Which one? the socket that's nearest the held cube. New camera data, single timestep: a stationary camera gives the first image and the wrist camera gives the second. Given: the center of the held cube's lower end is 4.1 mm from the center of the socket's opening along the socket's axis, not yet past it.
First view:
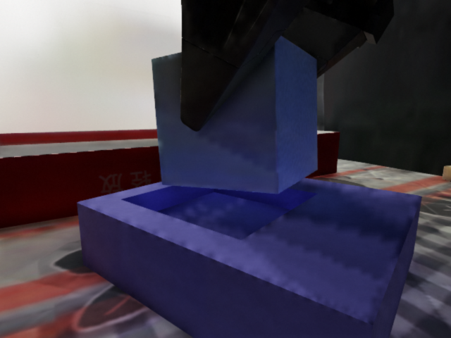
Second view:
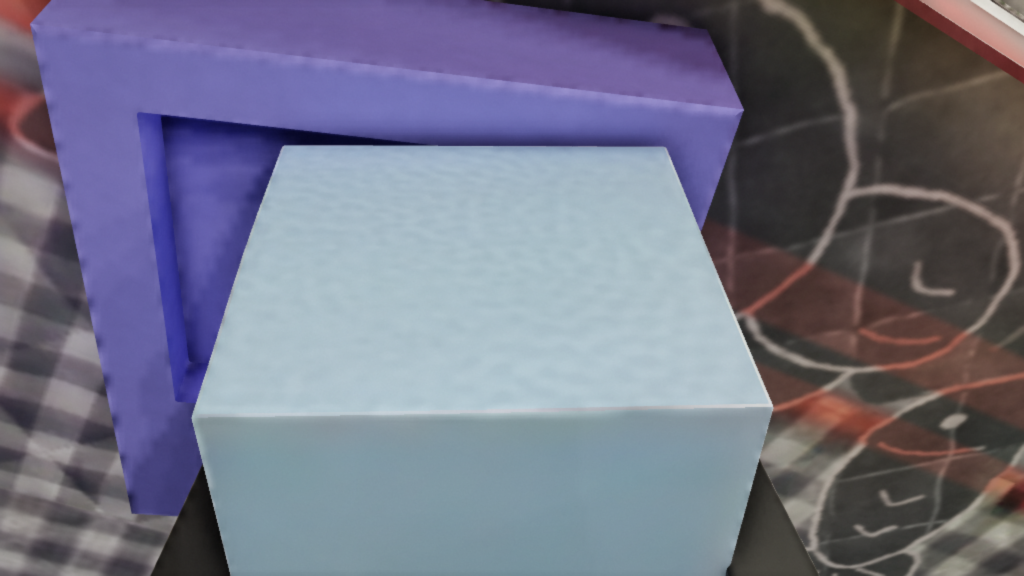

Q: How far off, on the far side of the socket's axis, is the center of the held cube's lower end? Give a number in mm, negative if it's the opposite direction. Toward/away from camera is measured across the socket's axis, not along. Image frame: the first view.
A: 21
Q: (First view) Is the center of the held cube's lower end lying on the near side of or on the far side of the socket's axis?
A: far side
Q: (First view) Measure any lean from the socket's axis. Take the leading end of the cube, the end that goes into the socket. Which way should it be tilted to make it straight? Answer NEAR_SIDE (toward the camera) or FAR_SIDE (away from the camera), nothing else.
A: FAR_SIDE
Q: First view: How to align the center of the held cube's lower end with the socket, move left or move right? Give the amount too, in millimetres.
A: left, 10 mm
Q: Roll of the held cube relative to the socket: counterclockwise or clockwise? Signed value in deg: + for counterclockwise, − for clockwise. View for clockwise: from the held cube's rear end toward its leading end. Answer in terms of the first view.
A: 7
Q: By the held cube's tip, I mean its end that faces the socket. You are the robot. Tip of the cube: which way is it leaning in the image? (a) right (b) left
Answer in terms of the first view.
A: a
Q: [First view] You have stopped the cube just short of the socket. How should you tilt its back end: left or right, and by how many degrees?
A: Right, 3°
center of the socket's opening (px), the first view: (223, 196)
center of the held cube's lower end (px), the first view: (244, 177)
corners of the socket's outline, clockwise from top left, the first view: (120, 199), (214, 174), (318, 193), (241, 240)
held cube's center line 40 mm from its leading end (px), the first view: (240, 98)
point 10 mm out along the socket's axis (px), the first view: (223, 174)
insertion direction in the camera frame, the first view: [0.00, 0.98, 0.20]
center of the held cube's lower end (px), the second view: (475, 302)
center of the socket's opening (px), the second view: (343, 292)
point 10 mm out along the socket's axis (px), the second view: (336, 331)
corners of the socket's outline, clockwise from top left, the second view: (135, 111), (551, 157), (496, 425), (175, 401)
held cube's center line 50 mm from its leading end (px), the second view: (483, 534)
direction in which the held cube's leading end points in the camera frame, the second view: [-0.05, -0.58, 0.81]
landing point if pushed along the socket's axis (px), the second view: (475, 286)
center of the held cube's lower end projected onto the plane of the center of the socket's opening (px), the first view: (244, 184)
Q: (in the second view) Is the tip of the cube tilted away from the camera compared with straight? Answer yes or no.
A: yes
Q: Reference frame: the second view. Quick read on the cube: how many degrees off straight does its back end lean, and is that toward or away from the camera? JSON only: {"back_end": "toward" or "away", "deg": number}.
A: {"back_end": "toward", "deg": 5}
